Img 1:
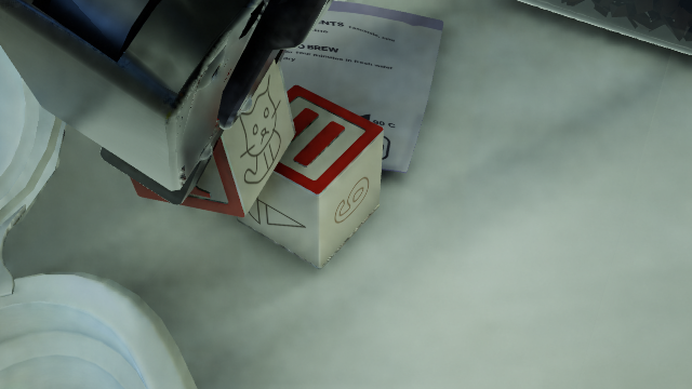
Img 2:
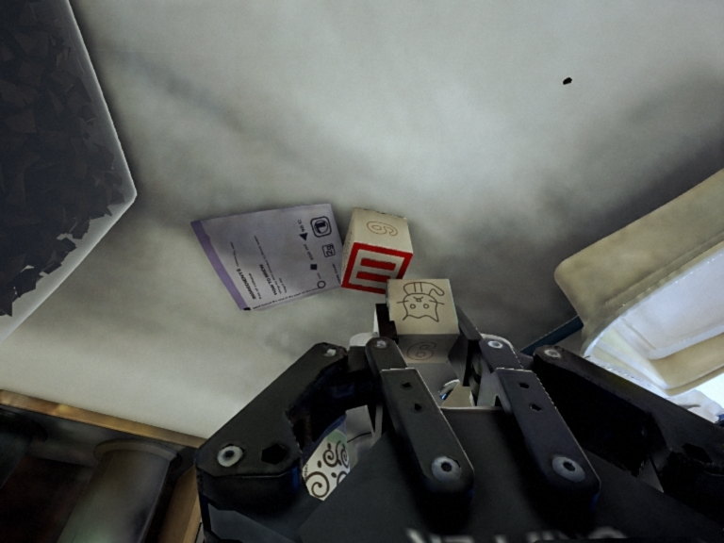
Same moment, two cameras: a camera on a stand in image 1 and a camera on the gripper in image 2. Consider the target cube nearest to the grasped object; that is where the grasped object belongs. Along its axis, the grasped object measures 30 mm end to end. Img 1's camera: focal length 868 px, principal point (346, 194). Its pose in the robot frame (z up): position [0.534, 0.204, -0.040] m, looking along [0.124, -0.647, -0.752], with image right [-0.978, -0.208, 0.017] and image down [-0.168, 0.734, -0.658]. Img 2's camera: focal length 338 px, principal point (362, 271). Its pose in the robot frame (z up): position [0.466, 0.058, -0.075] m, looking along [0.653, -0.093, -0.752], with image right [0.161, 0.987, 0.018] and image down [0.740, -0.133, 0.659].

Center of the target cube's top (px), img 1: (306, 135)
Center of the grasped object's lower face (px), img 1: (218, 164)
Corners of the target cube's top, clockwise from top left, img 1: (225, 143), (295, 82), (385, 127), (318, 195)
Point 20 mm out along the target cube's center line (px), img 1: (304, 76)
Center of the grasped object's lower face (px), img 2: (414, 296)
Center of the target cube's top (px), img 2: (375, 271)
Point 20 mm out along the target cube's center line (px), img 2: (377, 301)
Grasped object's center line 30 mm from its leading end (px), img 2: (421, 349)
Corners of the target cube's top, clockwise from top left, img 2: (353, 242), (414, 253), (394, 297), (340, 288)
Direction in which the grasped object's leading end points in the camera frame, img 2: [-0.01, -0.77, 0.63]
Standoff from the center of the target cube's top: 2.6 mm
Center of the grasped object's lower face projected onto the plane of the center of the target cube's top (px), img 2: (413, 292)
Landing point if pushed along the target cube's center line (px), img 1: (219, 171)

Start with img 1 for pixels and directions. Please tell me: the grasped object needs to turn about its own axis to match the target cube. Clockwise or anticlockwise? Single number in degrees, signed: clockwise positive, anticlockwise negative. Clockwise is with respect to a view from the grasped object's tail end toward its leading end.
15

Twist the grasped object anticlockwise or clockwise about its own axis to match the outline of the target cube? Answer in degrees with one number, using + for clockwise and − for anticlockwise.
15

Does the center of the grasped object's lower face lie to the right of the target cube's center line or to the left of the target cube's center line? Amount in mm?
Left, 22.6 mm

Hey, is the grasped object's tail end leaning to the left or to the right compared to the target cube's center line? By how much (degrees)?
Left, 8 degrees

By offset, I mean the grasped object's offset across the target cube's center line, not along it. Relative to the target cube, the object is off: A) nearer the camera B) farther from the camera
A

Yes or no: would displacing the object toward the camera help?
No

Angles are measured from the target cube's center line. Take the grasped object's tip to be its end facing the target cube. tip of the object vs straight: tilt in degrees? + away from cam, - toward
-5°

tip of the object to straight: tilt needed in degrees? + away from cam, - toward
+5°
